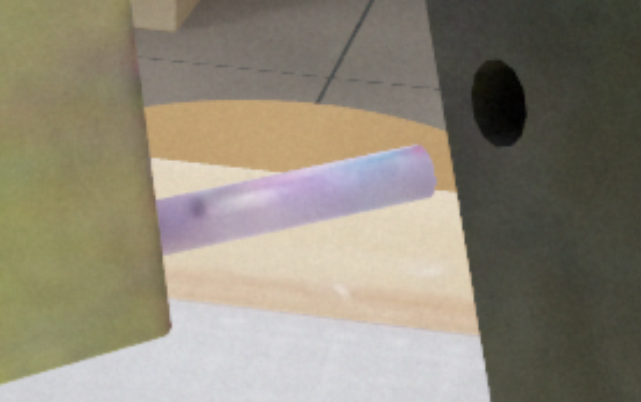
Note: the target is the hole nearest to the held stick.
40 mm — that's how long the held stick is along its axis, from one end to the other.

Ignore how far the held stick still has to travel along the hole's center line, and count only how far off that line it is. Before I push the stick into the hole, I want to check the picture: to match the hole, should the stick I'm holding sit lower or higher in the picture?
higher
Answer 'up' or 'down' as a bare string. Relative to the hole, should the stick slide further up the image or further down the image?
up
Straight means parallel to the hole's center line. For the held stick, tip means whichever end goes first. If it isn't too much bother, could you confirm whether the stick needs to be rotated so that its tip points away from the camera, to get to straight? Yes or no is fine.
Yes
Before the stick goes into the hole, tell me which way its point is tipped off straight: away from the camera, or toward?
Toward
